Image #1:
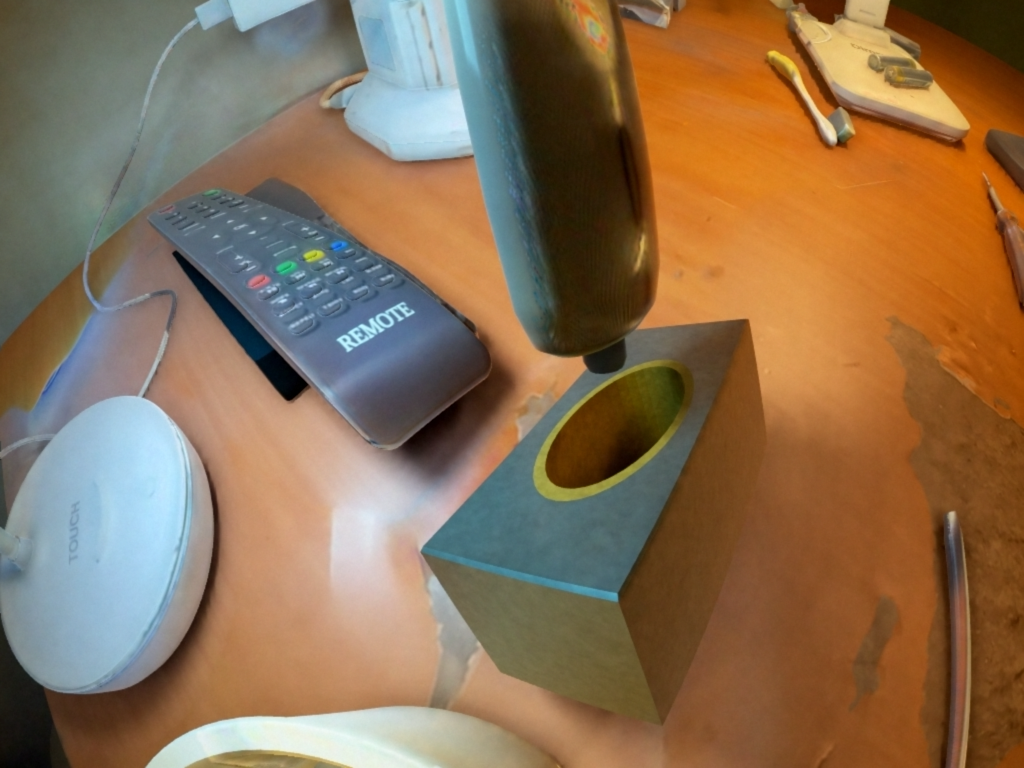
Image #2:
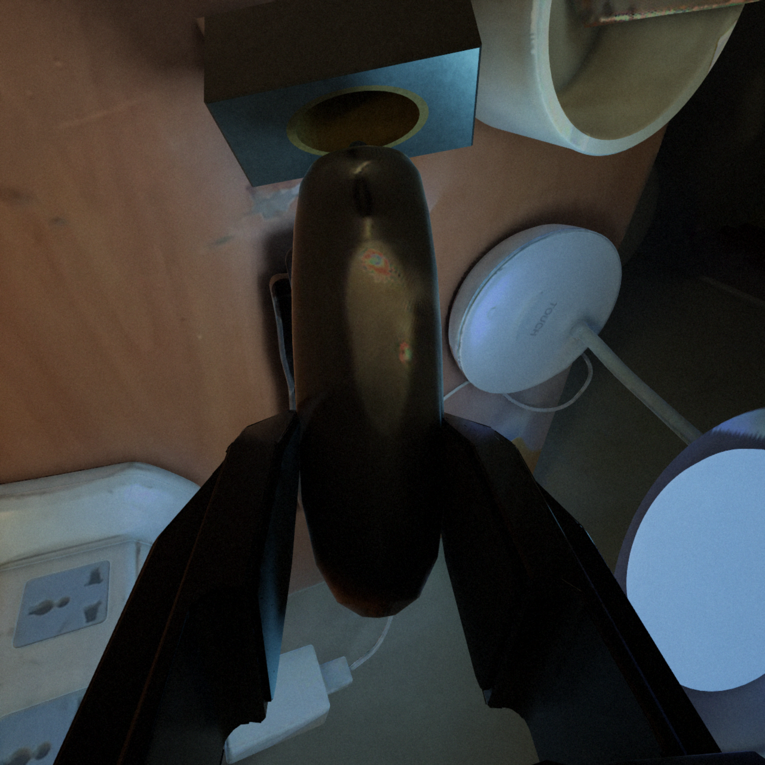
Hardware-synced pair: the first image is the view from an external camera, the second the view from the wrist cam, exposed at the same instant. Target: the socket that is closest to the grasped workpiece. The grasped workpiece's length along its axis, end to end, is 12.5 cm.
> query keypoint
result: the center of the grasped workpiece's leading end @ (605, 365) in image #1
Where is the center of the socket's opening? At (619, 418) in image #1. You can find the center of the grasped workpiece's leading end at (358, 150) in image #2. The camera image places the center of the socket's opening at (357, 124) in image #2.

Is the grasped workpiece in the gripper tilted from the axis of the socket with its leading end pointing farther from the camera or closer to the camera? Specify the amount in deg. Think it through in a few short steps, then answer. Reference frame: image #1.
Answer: If it were straight, the grasped workpiece would be seen about 67° from end-on
It's seen about 65° from end-on
Its tail end leans 67 - 65 = 2° closer to the camera, so its leading end points farther from the camera
So: 2 deg farther
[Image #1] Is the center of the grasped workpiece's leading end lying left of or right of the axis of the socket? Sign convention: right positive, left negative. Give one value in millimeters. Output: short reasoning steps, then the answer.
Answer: Leading end at (605, 365), socket at (619, 418)
Gap along the axis ≈ 10.2 mm
Pushed straight in, it lands at (621, 416)
Its miss has a component of 2.6 px right
Scale that way ≈ 5.63 px/mm
Offset = 2.6 / 5.63 = 0.5 mm
So: +0.5
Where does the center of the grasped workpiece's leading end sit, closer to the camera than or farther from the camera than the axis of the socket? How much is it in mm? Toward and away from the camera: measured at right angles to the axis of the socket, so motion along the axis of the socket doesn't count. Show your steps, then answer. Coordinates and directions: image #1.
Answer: Image #1: leading end at (605, 365), socket at (619, 418)
Image #2: leading end at (358, 150), socket at (357, 124)
Let g be the gap along the axis, d the offset away from image #1's camera, and s the offset to the right in image #1
s ≈ 0.5 mm
In image #1 it looks 9.2 mm out along the axis: 0.87 g + 0.49 d = 9.2
In image #2 it looks -0.7 mm across the axis (right is positive): -0.81 d - 0.58 s = -0.7
Solving: g = 10.3 mm, d = 0.5 mm
So: 0.5 mm farther
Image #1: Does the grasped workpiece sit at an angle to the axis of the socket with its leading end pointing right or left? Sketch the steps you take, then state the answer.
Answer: Leading end at (605, 365)
50 mm back along its center line: (551, 59)
If it were straight, that would be at (502, 74)
The difference has a component of 51.0 px right
At about 6.7 px/mm, that's 51.0 / 6.7 = 7.6 mm
Its tail end leans asin(7.6 / 50) = 9° that way, so its leading end points left
So: left
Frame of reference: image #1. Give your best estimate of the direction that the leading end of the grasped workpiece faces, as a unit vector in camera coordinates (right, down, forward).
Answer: [0.20, 0.88, 0.43]
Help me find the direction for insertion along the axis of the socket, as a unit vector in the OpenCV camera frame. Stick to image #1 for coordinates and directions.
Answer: [0.35, 0.86, 0.36]
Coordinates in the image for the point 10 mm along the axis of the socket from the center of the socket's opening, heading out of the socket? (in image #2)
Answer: (360, 149)
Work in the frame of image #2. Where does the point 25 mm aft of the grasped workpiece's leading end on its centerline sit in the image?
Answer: (361, 210)
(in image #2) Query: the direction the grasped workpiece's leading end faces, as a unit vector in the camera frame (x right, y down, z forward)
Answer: [-0.05, -0.90, 0.44]
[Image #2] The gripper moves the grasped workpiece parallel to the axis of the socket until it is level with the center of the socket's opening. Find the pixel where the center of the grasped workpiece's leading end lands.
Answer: (355, 124)
